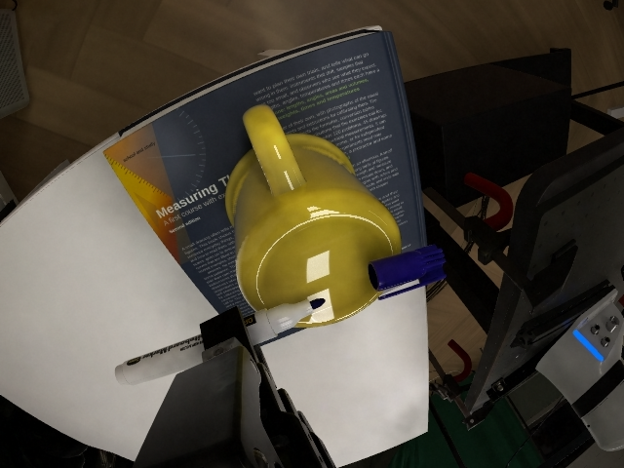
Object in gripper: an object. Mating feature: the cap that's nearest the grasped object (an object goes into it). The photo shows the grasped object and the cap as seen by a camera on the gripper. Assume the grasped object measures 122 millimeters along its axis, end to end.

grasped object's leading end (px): [325, 299]
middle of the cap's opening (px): [373, 276]
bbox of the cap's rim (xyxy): [368, 263, 378, 289]
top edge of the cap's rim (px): [369, 263]
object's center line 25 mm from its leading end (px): [278, 319]
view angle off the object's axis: 87°
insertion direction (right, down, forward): [0.97, -0.22, 0.12]
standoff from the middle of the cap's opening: 25 mm
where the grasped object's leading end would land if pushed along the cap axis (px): [373, 286]
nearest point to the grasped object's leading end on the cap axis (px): [323, 289]
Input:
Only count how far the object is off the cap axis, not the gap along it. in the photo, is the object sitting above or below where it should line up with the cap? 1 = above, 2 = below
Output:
2
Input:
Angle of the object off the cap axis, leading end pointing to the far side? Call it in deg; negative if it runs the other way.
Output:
-3
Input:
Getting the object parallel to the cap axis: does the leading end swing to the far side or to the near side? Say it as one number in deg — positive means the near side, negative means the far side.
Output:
-3
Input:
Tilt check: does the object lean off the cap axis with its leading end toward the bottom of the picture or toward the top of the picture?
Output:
up
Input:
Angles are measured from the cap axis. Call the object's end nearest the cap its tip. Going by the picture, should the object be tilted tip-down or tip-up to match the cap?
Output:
tip-down
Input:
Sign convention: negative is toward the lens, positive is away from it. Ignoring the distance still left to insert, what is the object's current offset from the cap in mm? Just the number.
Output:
3
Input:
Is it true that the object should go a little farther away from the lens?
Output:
No
